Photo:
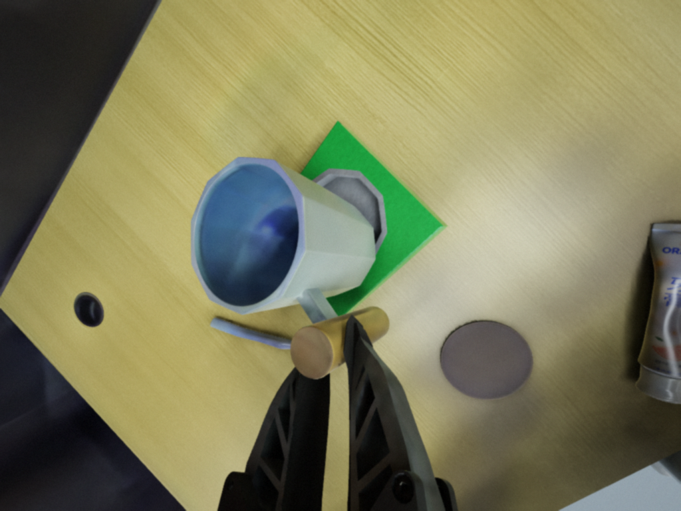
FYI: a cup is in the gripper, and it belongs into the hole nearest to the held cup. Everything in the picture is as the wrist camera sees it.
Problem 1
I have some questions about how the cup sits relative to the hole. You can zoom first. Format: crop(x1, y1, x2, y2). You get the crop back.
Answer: crop(190, 130, 410, 350)
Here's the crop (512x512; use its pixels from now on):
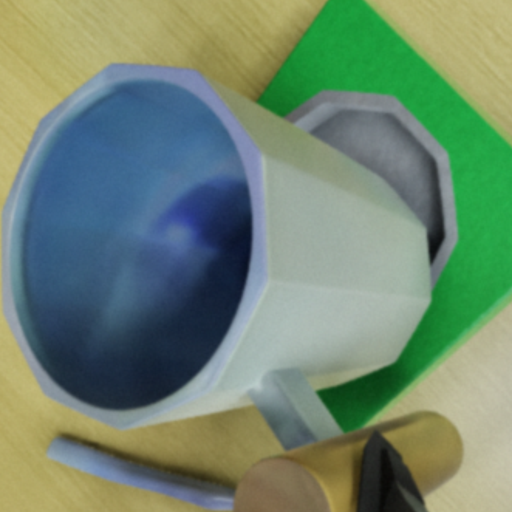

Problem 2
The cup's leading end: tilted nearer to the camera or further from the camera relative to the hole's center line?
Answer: further

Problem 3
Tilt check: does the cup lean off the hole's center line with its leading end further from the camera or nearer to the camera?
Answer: further

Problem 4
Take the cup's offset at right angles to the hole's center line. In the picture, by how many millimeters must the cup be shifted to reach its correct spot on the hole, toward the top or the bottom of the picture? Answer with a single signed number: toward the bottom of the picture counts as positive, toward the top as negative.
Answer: -22.5 mm

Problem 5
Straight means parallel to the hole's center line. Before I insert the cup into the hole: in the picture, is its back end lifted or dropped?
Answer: Lifted

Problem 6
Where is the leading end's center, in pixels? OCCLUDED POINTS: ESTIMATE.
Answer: [331, 276]

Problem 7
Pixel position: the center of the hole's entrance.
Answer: [339, 216]

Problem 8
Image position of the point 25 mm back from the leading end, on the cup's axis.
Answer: [297, 270]

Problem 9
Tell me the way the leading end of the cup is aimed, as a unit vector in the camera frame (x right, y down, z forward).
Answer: [0.44, 0.05, 0.89]

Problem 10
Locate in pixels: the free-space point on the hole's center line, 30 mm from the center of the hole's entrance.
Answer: [296, 215]

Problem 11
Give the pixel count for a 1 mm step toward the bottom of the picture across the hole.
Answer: 2.6

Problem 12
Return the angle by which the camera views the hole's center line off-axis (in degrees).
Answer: 30

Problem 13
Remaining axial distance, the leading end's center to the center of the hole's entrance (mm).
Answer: 8.7 mm

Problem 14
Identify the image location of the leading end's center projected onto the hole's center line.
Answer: [327, 216]

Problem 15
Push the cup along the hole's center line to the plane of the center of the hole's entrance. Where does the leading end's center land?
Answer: [342, 274]
